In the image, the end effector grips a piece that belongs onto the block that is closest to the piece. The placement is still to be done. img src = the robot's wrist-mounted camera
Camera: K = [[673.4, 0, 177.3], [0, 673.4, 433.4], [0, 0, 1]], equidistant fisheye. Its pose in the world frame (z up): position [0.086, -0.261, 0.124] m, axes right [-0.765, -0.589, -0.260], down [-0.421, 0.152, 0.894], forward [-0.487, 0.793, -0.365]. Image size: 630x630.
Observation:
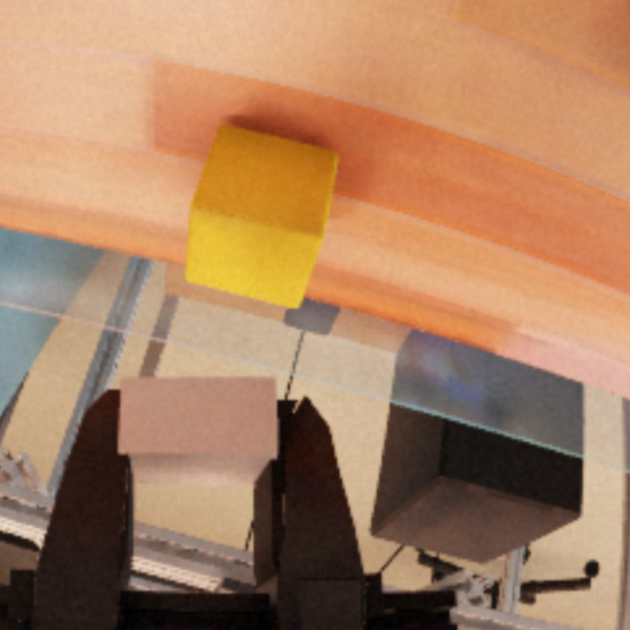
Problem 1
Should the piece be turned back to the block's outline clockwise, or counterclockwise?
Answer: clockwise
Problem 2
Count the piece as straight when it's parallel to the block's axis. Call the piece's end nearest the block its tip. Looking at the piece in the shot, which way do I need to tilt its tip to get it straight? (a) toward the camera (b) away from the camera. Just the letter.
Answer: b
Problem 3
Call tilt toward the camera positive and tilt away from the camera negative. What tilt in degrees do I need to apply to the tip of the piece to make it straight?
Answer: -5.7°
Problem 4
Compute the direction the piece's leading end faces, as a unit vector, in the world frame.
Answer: [0.26, 0.05, -0.96]
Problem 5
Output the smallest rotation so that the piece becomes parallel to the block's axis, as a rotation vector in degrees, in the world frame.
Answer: [-3, 15, 0]
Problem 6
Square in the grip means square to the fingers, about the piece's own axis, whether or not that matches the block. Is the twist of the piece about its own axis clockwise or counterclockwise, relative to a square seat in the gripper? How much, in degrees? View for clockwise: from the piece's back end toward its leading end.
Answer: Counterclockwise, 5.7°
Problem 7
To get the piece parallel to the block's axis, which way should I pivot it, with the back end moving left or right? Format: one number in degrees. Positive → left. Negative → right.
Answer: 14.2
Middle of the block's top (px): (248, 262)
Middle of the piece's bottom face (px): (201, 401)
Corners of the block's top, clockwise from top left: (188, 205), (324, 239), (298, 312), (183, 283)
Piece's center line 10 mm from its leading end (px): (200, 449)
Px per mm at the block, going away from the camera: 2.6
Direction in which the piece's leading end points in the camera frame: [0.02, -0.96, 0.27]
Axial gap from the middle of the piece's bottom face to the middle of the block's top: 37 mm
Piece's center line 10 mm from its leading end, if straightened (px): (188, 445)
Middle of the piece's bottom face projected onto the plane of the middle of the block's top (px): (240, 260)
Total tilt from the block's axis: 15.3°
